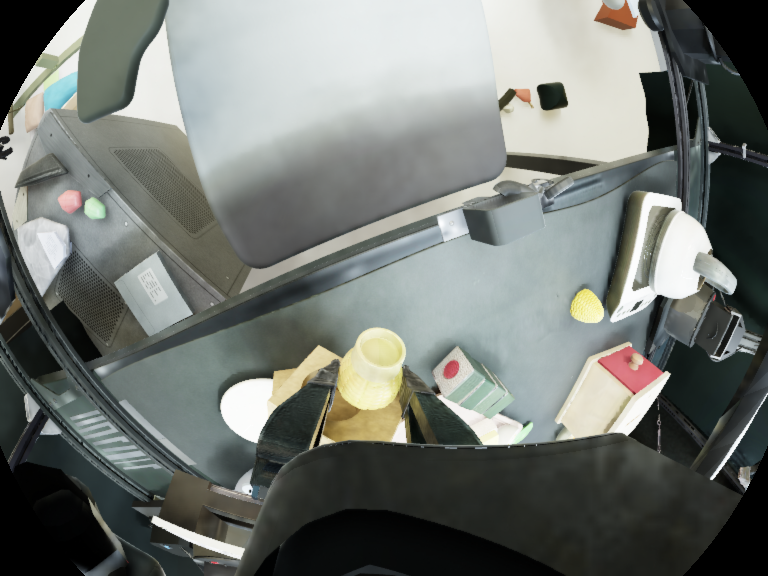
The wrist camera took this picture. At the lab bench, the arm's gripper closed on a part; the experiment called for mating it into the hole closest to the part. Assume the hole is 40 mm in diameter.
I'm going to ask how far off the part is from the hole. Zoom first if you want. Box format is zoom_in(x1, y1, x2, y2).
zoom_in(260, 280, 460, 480)
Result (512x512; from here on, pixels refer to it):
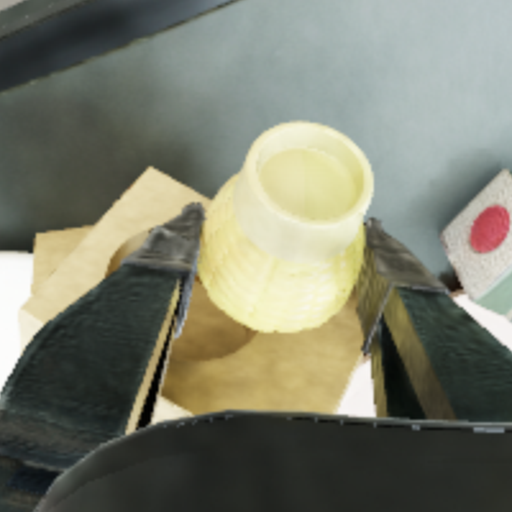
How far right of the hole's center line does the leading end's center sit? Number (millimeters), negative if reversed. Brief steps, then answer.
Leading end at (274, 262), hole at (186, 289)
Gap along the axis ≈ 11.0 mm
Pushed straight in, it lands at (263, 287)
Its miss has a component of 72.3 px right
Scale that way ≈ 4.09 px/mm
Offset = 72.3 / 4.09 = 17.7 mm
=> 17.7
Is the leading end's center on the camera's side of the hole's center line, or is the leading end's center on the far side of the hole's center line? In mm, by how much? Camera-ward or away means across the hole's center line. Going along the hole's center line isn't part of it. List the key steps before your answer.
Leading end at (274, 262), hole at (186, 289)
Gap along the axis ≈ 11.0 mm
Pushed straight in, it lands at (263, 287)
Its miss has a component of 27.5 px away from the camera
Scale that way ≈ 3.25 px/mm
Offset = 27.5 / 3.25 = 8.5 mm
=> Far side, 8.5 mm
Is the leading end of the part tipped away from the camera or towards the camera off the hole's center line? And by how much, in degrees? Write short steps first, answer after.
If it were straight, the part would be seen about 39° from end-on
It's seen about 30° from end-on
Its back end leans 39 - 30 = 9° towards the camera, so its leading end points away from the camera
=> Away, 9°
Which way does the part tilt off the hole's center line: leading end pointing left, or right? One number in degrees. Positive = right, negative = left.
1
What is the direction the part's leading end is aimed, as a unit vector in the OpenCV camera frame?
[-0.23, 0.72, 0.66]
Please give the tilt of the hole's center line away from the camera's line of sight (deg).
34°
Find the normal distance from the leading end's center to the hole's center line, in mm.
19.6 mm
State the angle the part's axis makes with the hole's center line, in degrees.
9°
